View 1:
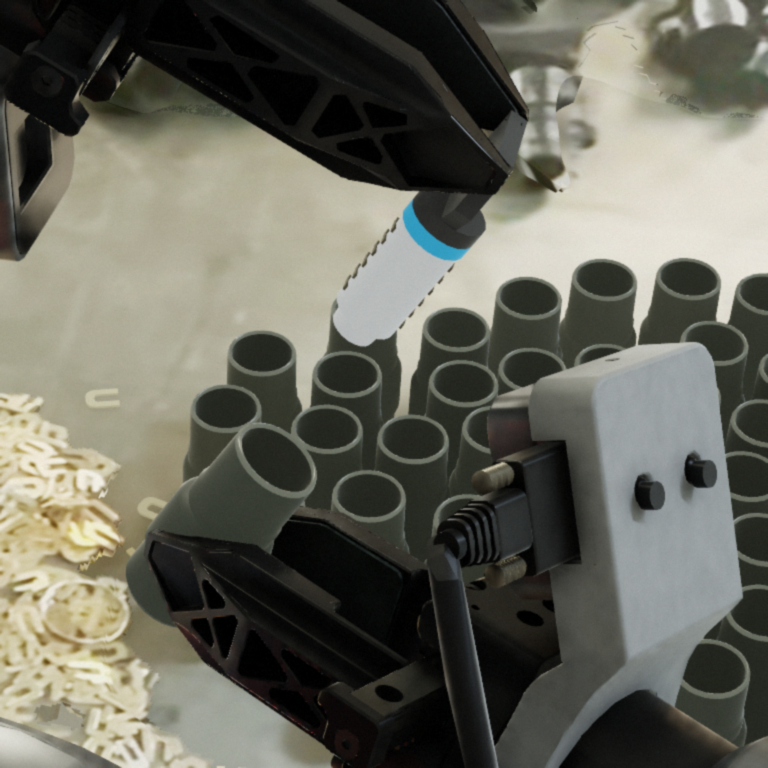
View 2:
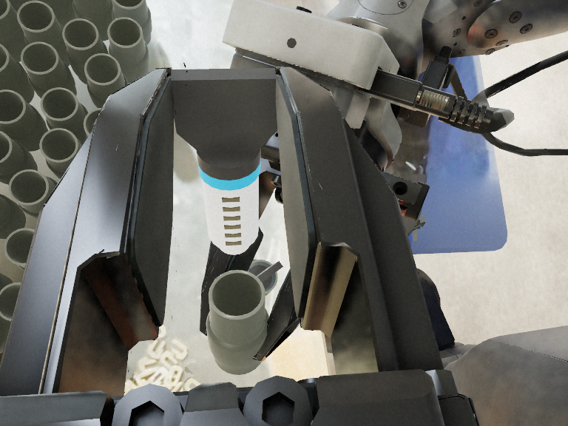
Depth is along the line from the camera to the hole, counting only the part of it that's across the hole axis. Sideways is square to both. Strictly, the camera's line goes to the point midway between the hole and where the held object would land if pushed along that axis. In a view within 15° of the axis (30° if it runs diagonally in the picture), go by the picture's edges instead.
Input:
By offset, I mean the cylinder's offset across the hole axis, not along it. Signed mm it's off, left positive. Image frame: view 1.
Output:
5.6 mm
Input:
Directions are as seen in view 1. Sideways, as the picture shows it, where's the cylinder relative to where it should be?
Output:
Too far left
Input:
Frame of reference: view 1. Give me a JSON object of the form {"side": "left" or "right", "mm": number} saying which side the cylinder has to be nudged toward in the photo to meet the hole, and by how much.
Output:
{"side": "right", "mm": 5.6}
